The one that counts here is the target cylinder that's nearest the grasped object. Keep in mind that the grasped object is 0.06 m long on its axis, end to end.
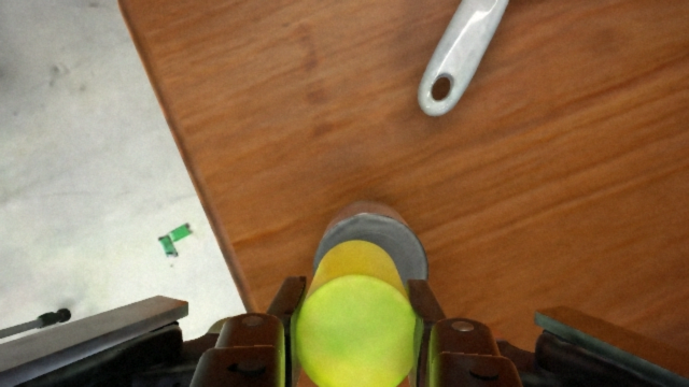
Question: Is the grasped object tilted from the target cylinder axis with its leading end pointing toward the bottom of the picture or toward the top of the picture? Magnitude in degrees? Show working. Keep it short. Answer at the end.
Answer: Leading end at (356, 280)
50 mm back along its center line: (356, 324)
If it were straight, that would be at (356, 329)
The difference has a component of 4.8 px toward the top of the picture
At about 3.82 px/mm, that's 4.8 / 3.82 = 1.3 mm
Its back end leans asin(1.3 / 50) = 1° that way, so its leading end points toward the bottom of the picture
Answer: Down, 1 degree

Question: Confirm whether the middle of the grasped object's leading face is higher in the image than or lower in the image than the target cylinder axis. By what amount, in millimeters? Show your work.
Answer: Leading end at (356, 280), target cylinder at (370, 271)
Gap along the axis ≈ 5.0 mm
Pushed straight on, it lands at (356, 276)
Its miss has a component of 5.5 px toward the bottom of the picture
Scale that way ≈ 2.65 px/mm
Offset = 5.5 / 2.65 = 2.1 mm
Answer: Lower, 2.1 mm

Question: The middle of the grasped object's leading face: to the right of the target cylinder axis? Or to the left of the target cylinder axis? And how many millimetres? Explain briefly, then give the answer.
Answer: Leading end at (356, 280), target cylinder at (370, 271)
Gap along the axis ≈ 5.0 mm
Pushed straight on, it lands at (356, 276)
Its miss has a component of 13.7 px to the left
Scale that way ≈ 2.69 px/mm
Offset = 13.7 / 2.69 = 5.1 mm
Answer: Left, 5.1 mm

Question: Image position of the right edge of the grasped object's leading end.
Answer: (397, 280)

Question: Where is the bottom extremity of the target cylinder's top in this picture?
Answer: (370, 328)

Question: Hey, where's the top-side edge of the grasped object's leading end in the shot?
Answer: (357, 239)

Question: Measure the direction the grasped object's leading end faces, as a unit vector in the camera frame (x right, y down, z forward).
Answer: [0.03, -0.04, 1.00]
